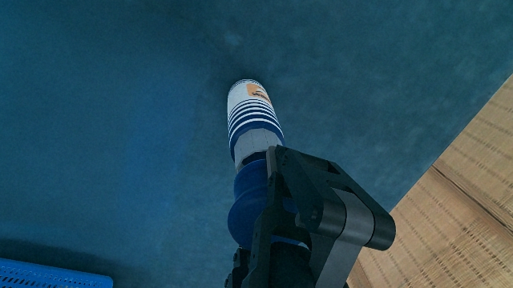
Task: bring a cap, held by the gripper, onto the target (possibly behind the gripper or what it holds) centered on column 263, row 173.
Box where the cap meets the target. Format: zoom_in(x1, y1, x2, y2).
zoom_in(200, 120, 330, 250)
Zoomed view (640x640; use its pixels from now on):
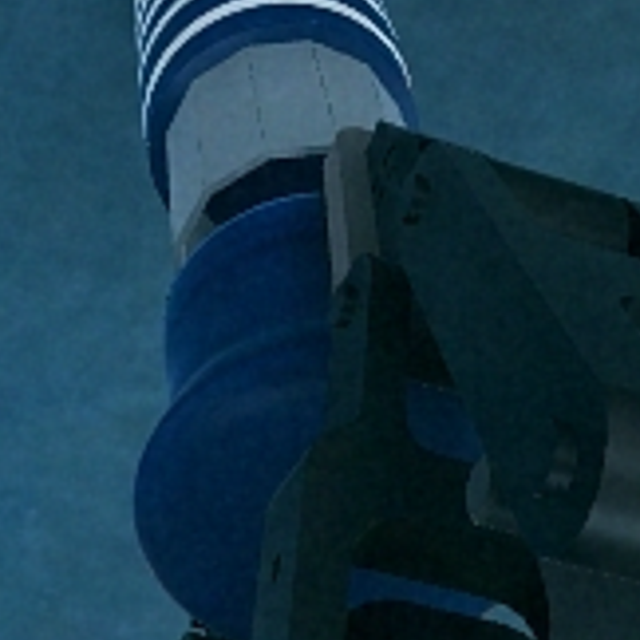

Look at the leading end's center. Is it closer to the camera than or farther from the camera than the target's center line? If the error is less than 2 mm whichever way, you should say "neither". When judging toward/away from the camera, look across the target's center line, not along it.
farther

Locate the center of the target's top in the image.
(309, 263)

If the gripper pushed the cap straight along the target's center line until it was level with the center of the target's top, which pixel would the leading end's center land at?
(318, 289)

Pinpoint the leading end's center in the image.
(328, 333)

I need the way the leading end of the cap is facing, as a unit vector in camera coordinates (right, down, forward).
[-0.01, -0.47, 0.89]

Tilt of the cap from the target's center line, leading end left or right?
right

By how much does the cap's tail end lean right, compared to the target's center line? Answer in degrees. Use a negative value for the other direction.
-5

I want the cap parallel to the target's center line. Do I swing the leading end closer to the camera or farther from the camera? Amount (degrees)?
closer, 1 deg

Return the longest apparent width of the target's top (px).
271 px

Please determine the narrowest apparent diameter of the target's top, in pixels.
222 px
